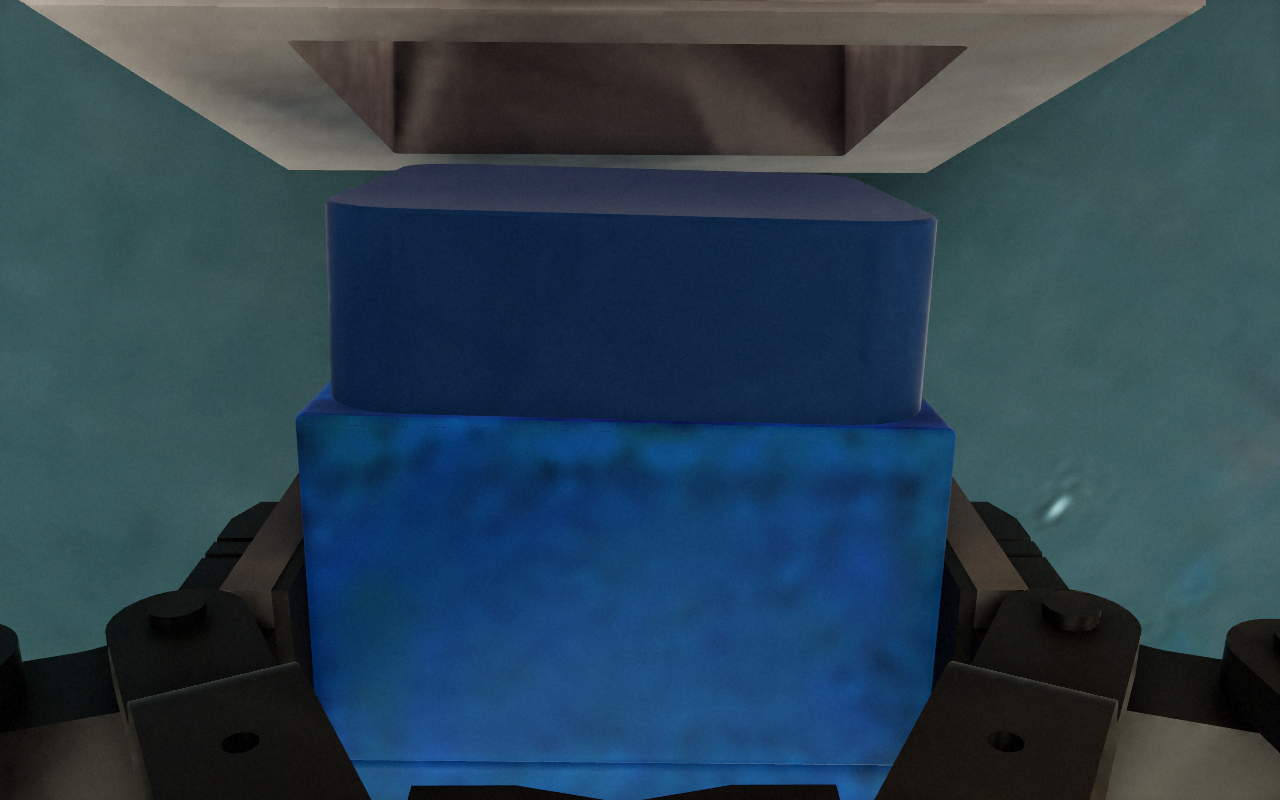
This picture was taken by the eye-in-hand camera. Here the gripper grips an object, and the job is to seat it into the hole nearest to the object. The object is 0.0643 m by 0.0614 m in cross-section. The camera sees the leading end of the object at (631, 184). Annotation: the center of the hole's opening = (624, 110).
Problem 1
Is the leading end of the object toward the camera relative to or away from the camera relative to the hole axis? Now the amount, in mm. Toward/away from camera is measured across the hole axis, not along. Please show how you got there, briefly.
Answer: Leading end at (631, 184), hole at (624, 110)
Gap along the axis ≈ 9.4 mm
Pushed straight in, it lands at (631, 102)
Its miss has a component of 7.9 px toward the camera
Scale that way ≈ 1.78 px/mm
Offset = 7.9 / 1.78 = 4.4 mm
Final answer: 4.4 mm toward

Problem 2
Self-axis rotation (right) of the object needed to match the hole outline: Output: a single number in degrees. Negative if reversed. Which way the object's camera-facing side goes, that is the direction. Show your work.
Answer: Across its leading end, its midline runs from (368, 179) to (892, 188)
Matched to the hole, that would run from (367, 180) to (891, 188)
So it's rolled about 1° left
Final answer: 1

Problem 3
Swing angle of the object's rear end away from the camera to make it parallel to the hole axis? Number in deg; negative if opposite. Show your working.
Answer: If it were straight, the object would be seen about 82° from end-on
It's seen about 95° from end-on
Its rear end leans 95 - 82 = 13° away from the camera, so its leading end points toward the camera
Final answer: -13

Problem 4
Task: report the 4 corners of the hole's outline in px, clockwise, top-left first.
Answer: (285, 40), (970, 45), (843, 156), (394, 153)

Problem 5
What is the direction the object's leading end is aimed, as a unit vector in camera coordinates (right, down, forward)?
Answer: [0.02, -0.97, -0.25]

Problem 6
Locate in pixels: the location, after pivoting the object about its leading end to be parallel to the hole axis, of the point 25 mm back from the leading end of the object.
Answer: (631, 399)
